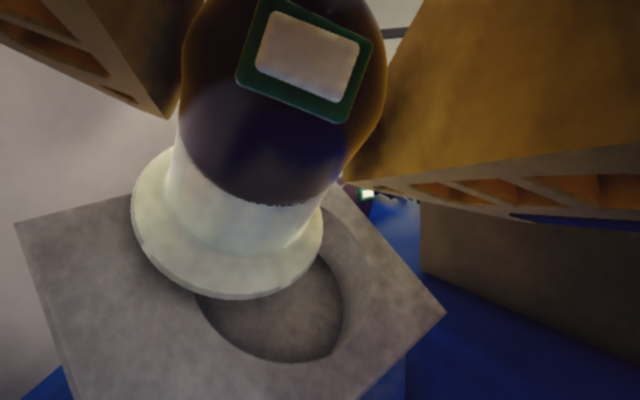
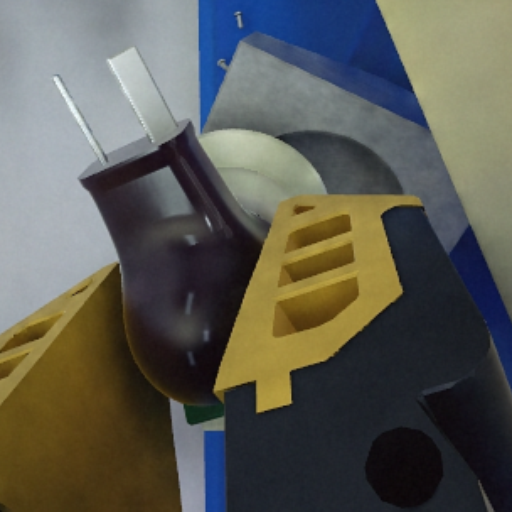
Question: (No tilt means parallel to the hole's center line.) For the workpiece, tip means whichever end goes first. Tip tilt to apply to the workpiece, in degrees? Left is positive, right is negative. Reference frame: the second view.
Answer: -5°

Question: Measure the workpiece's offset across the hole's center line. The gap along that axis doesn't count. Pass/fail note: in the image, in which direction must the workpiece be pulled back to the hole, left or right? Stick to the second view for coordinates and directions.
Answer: Right

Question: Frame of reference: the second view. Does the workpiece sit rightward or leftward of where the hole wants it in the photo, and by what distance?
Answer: Leftward, 19 mm

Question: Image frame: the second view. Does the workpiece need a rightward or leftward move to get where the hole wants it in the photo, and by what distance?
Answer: Rightward, 19 mm
